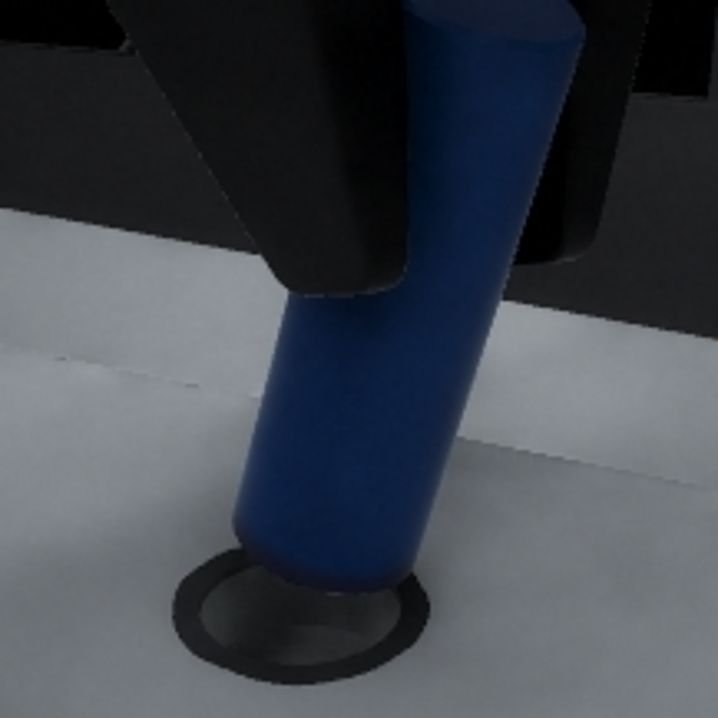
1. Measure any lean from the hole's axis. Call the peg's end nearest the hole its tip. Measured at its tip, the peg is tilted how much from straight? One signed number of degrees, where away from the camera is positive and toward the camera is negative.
+3°
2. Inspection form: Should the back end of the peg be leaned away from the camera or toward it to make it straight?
The back end should be leaned 3° away from the camera.
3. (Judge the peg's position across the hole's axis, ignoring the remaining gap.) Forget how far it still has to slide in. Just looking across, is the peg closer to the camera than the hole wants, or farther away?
farther away
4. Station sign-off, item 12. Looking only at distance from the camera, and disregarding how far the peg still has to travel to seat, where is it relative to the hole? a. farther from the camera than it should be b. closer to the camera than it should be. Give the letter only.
a
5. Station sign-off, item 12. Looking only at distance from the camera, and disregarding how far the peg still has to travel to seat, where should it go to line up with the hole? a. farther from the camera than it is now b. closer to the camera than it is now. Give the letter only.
b
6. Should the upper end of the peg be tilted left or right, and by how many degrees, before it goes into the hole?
Left, 14 degrees
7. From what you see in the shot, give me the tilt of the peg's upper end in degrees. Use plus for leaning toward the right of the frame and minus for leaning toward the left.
14°
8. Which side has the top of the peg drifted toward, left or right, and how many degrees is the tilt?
Right, 14°
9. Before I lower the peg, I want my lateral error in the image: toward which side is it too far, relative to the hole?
The right.
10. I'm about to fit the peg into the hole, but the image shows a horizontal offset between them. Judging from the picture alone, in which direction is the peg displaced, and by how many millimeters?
Right, 2.0 mm.
